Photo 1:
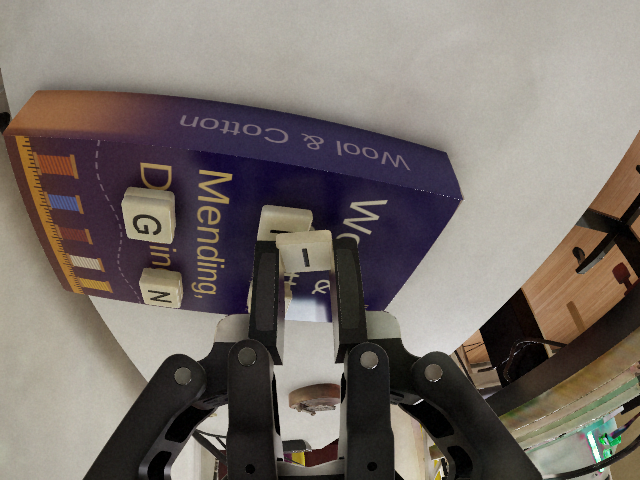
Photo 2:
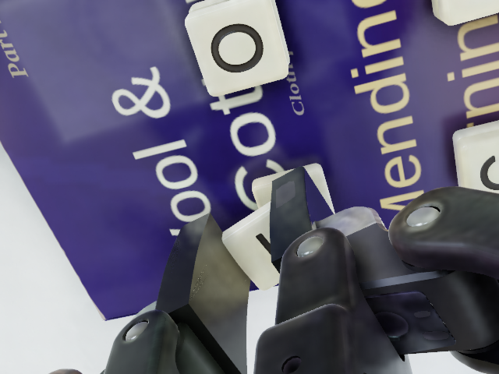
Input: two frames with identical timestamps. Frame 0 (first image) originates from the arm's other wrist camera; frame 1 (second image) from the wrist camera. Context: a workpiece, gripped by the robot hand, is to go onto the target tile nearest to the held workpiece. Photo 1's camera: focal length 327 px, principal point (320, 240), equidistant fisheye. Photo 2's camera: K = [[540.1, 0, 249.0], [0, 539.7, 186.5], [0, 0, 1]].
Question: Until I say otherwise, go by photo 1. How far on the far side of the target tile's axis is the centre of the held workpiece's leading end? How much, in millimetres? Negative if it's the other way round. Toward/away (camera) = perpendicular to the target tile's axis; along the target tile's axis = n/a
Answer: -0.5
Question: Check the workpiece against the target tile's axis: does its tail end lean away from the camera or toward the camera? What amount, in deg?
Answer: Away, 4°
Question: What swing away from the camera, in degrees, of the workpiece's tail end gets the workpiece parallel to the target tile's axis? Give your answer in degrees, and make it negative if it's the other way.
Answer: -4
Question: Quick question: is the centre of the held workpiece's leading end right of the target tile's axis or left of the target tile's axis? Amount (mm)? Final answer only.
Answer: Right, 7.9 mm
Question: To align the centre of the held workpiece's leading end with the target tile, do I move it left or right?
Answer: Left
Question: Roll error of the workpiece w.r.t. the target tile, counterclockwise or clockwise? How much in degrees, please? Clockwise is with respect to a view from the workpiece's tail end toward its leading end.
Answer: Counterclockwise, 19°
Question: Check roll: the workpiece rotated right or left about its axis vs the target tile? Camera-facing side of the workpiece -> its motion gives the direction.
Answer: Left
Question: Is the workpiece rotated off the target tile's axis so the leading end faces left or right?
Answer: Right
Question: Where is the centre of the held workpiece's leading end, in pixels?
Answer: (305, 248)
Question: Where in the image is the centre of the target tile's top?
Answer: (284, 233)
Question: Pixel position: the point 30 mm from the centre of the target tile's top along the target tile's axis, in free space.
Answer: (286, 298)
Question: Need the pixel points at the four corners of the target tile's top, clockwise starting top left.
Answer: (262, 211), (314, 217), (303, 251), (256, 247)
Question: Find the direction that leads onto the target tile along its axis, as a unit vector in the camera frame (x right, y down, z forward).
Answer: [-0.09, -0.73, 0.68]
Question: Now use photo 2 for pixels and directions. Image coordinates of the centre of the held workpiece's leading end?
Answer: (270, 241)
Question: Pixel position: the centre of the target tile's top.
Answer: (295, 208)
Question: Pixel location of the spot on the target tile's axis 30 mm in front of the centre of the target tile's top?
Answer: (301, 280)
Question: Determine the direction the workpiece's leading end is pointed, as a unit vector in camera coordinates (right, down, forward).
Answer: [0.02, -0.42, 0.91]
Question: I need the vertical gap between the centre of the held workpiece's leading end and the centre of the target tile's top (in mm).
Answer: 8.9 mm
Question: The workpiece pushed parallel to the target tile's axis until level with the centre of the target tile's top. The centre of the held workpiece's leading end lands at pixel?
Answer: (270, 222)
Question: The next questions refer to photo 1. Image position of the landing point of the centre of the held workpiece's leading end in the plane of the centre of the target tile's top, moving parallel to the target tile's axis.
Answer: (304, 230)
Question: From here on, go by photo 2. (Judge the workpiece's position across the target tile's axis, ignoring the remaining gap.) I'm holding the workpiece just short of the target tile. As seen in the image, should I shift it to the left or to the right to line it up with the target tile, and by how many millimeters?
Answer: To the right, 6.8 mm
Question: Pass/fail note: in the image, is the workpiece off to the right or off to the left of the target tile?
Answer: Off to the left
